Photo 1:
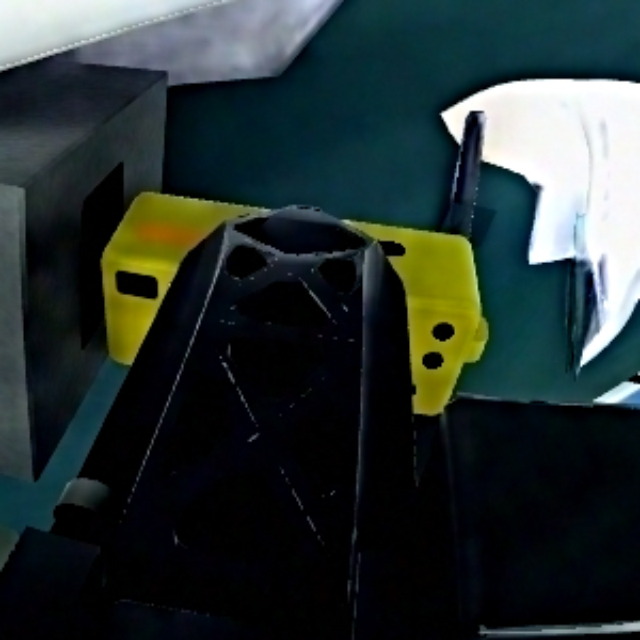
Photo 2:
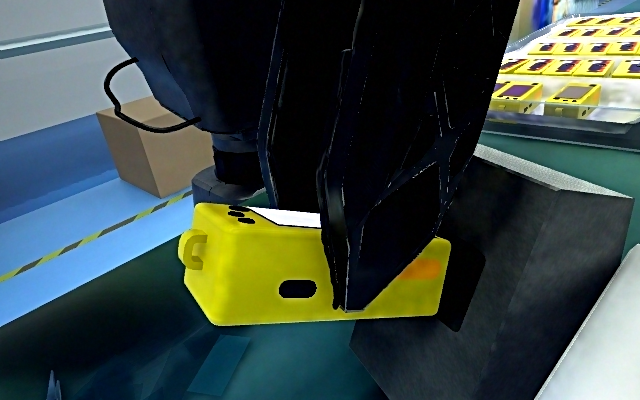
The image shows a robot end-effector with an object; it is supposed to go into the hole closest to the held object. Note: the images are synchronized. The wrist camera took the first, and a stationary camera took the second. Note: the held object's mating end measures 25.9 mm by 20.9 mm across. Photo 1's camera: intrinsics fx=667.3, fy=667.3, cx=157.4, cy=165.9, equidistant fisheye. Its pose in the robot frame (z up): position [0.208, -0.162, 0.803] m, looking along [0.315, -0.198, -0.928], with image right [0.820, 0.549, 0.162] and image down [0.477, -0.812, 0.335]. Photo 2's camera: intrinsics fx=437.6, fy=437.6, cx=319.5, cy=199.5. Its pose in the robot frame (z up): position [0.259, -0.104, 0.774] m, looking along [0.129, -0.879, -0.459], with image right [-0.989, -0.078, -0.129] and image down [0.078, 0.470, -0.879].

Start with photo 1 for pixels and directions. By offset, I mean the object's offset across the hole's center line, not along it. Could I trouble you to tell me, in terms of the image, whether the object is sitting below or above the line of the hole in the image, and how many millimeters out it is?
Below, 3 mm
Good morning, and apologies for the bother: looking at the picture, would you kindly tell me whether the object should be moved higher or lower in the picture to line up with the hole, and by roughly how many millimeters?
Higher, by 3 mm
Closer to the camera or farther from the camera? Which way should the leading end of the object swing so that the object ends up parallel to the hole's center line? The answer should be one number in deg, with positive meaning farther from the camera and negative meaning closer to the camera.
-2
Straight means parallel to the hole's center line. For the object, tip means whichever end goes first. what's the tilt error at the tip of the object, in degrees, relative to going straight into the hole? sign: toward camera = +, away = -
-2°
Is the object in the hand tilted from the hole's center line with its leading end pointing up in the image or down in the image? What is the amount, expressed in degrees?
1° up
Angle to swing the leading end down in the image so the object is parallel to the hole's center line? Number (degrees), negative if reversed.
1
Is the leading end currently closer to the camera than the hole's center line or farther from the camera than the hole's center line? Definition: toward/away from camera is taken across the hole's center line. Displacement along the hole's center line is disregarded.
farther
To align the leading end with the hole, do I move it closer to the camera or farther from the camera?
closer
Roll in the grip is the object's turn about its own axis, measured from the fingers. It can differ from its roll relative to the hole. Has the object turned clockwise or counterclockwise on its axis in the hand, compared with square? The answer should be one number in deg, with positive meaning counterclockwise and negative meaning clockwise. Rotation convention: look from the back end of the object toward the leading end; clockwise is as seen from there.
7
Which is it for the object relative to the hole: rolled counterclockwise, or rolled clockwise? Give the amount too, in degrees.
11° counterclockwise
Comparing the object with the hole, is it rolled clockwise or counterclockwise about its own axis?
counterclockwise
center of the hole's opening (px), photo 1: [103, 253]
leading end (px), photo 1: [121, 276]
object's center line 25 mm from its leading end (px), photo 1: [258, 299]
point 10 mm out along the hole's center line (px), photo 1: [157, 262]
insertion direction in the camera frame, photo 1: [-0.97, -0.13, 0.21]
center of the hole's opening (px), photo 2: [434, 269]
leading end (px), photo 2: [414, 264]
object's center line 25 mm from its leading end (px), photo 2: [341, 262]
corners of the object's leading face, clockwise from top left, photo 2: [393, 220], [456, 242], [440, 316], [380, 283]
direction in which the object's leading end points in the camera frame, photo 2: [0.85, 0.10, 0.51]
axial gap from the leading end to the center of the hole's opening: 3 mm
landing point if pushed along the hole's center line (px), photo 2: [423, 264]
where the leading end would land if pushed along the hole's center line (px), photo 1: [104, 273]
